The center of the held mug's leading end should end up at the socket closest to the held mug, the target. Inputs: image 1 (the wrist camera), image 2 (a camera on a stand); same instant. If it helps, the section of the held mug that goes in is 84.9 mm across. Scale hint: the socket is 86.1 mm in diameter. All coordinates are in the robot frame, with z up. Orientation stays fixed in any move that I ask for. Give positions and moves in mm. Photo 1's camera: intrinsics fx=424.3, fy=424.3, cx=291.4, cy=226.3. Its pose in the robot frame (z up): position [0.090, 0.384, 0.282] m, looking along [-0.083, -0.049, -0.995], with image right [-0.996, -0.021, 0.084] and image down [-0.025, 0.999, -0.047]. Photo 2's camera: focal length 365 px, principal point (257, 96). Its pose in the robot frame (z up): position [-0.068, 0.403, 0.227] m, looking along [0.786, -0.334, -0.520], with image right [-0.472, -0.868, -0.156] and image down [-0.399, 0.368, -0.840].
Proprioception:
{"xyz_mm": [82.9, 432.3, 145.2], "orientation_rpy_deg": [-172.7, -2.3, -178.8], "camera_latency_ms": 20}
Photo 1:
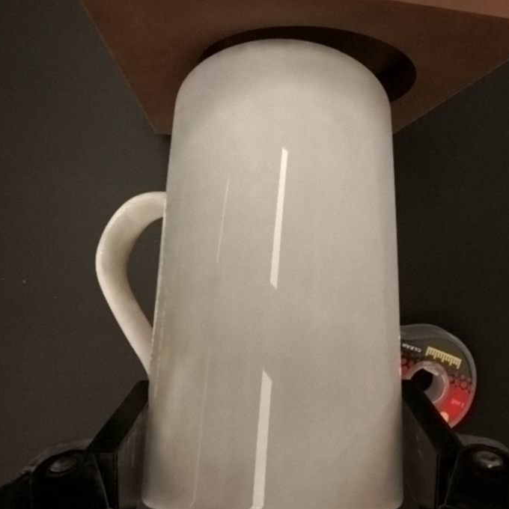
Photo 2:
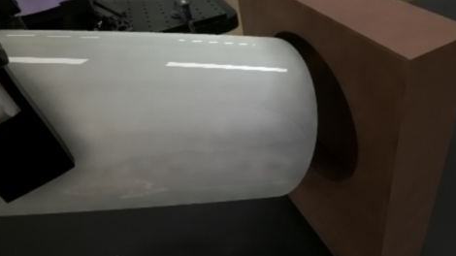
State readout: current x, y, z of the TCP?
[82.9, 432.3, 145.2]
